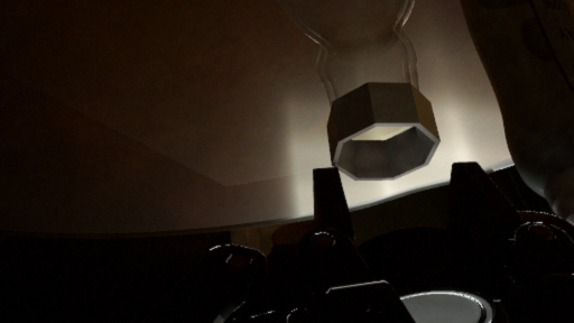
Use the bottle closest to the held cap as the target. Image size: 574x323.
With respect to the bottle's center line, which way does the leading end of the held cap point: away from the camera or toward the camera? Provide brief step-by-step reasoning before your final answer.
Leading end at (407, 264)
10 mm back along its center line: (415, 299)
If it were straight, that would be at (414, 301)
The difference has a component of 1.9 px toward the camera
At about 1.32 px/mm, that's 1.9 / 1.32 = 1.4 mm
Its rear end leans asin(1.4 / 10) = 8° that way, so its leading end points away from the camera
Answer: away
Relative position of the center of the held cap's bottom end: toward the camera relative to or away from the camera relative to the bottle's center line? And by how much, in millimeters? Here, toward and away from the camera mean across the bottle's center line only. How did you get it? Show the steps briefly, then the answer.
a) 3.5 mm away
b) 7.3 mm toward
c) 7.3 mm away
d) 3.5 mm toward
Leading end at (407, 264), bottle at (385, 153)
Gap along the axis ≈ 29.8 mm
Pushed straight on, it lands at (388, 167)
Its miss has a component of 13.7 px away from the camera
Scale that way ≈ 1.88 px/mm
Offset = 13.7 / 1.88 = 7.3 mm
Answer: c
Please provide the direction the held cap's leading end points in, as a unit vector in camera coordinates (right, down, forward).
[-0.06, -0.75, 0.66]
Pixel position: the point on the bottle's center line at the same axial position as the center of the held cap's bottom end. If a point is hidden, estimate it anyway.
(404, 253)
